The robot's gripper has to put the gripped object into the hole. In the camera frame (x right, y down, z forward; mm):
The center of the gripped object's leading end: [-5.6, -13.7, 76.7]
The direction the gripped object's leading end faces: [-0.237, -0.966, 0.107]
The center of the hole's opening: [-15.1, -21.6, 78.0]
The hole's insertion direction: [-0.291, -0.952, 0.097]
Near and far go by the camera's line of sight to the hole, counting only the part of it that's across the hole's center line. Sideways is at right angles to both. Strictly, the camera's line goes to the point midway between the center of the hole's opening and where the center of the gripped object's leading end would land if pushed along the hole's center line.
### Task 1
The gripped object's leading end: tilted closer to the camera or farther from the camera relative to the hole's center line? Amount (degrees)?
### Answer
0°
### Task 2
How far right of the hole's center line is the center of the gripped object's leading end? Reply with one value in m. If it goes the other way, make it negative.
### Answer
+0.0067
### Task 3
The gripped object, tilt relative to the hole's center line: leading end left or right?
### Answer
Right
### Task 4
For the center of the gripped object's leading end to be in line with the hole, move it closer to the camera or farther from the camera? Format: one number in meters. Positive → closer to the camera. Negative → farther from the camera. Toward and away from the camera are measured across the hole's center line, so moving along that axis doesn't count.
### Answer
-0.0007
